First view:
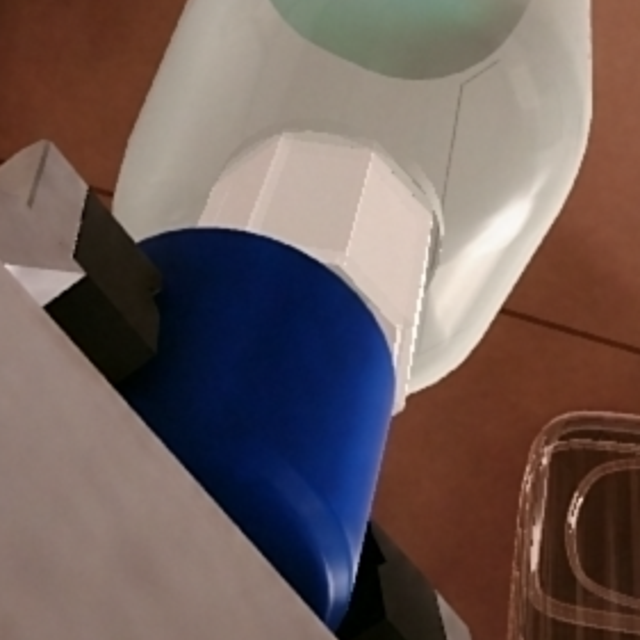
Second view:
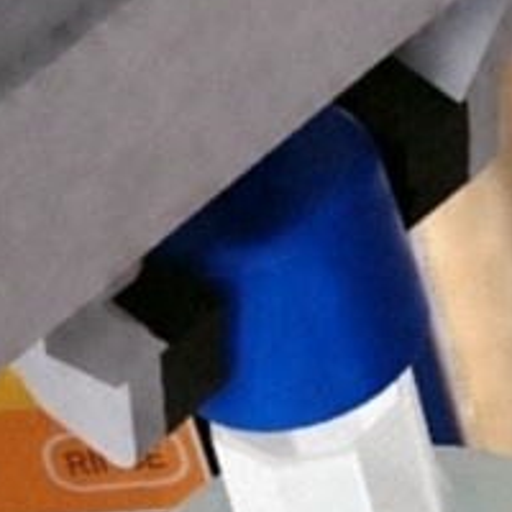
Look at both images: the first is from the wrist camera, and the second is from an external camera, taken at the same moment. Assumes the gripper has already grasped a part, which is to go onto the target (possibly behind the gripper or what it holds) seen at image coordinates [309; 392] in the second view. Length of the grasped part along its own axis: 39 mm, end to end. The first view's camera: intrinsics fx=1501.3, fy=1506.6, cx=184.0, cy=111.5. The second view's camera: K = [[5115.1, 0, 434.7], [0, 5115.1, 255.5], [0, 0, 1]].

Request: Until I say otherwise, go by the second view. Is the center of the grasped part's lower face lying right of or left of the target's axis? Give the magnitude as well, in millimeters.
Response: Right, 0.8 mm
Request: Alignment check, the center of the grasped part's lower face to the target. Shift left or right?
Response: Left
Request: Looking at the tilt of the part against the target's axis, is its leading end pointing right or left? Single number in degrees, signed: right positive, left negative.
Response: 3.6
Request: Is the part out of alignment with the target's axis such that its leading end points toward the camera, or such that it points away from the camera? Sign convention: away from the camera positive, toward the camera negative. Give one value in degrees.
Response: -2.3
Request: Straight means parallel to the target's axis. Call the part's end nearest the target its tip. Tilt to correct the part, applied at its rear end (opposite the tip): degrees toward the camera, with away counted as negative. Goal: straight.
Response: 2.3°
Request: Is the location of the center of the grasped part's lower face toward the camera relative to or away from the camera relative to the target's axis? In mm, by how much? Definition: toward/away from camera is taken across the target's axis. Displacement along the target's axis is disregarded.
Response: Away, 4.0 mm
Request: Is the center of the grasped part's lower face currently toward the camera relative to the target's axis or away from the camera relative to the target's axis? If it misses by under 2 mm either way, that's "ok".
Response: Away
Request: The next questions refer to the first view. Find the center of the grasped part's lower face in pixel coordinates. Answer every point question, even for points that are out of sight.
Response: (234, 359)
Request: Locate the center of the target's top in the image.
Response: (286, 347)
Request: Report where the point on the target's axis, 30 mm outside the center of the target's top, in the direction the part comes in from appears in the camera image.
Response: (215, 582)
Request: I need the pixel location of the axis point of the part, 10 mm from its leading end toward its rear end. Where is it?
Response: (206, 434)
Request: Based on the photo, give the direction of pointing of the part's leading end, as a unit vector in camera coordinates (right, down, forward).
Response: [0.26, -0.49, 0.83]
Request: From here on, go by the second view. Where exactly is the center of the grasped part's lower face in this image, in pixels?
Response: (303, 344)
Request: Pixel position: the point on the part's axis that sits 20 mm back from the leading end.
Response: (252, 206)
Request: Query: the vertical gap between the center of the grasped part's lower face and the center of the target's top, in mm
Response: 3.3 mm
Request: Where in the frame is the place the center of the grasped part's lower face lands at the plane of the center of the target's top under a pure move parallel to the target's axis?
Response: (309, 366)
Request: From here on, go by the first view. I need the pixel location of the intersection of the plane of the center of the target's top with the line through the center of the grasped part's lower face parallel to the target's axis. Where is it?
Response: (242, 338)
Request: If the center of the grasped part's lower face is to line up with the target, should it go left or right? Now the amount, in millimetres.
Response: Right, 4.0 mm
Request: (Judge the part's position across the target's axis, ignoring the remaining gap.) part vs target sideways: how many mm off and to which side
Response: 4.0 mm, left
